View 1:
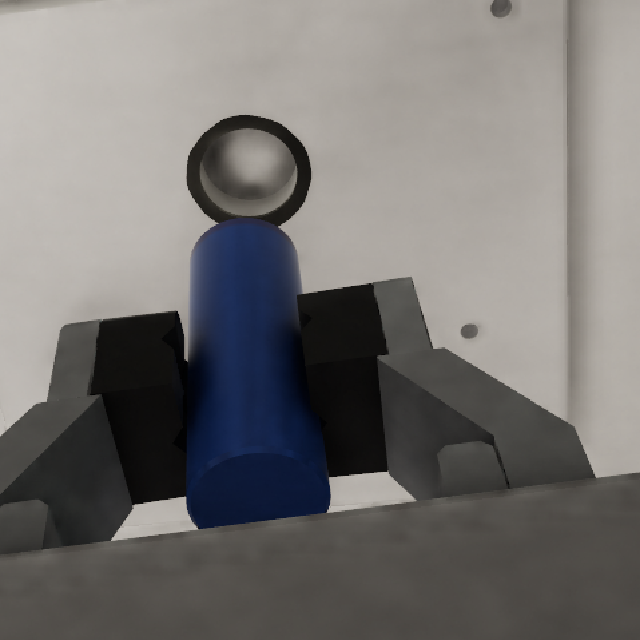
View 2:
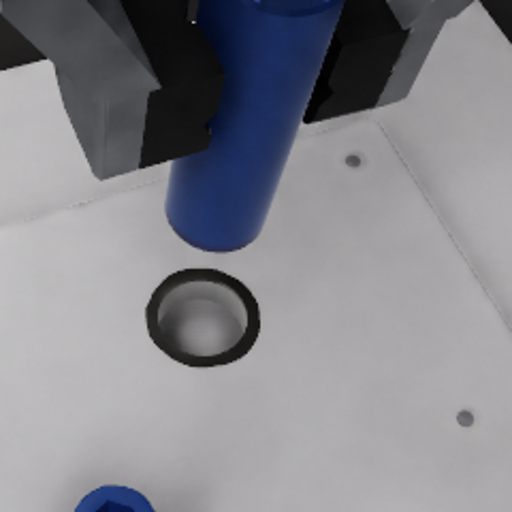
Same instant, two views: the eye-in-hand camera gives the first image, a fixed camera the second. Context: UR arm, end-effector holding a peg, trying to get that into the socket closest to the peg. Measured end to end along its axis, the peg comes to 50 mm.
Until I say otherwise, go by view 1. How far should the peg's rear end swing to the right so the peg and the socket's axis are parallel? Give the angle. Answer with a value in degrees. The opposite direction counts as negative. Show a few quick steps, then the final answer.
Leading end at (244, 263)
30 mm back along its center line: (251, 391)
If it were straight, that would be at (237, 376)
The difference has a component of 14.7 px to the right
At about 7.96 px/mm, that's 14.7 / 7.96 = 1.8 mm
Its rear end leans asin(1.8 / 30) = 3° that way, so its leading end points to the left
Answer: -3
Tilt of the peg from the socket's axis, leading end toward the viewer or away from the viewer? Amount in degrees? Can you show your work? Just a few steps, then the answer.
If it were straight, the peg would be seen about 28° from end-on
It's seen about 33° from end-on
Its rear end leans 33 - 28 = 5° away from the viewer, so its leading end points toward the viewer
Answer: Toward, 5 degrees
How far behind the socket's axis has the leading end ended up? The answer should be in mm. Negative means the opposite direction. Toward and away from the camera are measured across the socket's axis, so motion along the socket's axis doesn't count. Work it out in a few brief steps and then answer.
View 1: leading end at (244, 263), socket at (248, 174)
View 2: leading end at (215, 210), socket at (202, 316)
Let g be the gap along the axis, d the offset away from view 1's camera, and s the offset to the right in view 1
s ≈ 0.1 mm
In view 1 it looks 13.1 mm out along the axis: 0.4 g + 0.92 d = 13.1
In view 2 it looks 16.9 mm out along the axis: 0.5 g - 0.82 d + 0.26 s = 16.9
Solving: g = 33.3 mm, d = -0.3 mm
Answer: -0.3
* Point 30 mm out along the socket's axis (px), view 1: (243, 254)
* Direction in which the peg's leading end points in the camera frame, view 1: [-0.04, -0.56, 0.83]
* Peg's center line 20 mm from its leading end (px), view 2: (236, 130)
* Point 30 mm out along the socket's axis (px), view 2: (213, 222)
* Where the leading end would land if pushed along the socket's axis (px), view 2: (202, 315)
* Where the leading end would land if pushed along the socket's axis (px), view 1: (248, 173)
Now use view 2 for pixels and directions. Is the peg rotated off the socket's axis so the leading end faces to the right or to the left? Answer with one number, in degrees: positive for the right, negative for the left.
-5
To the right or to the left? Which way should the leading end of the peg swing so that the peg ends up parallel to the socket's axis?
Right
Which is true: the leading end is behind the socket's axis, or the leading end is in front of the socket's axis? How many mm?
Behind, 0.2 mm
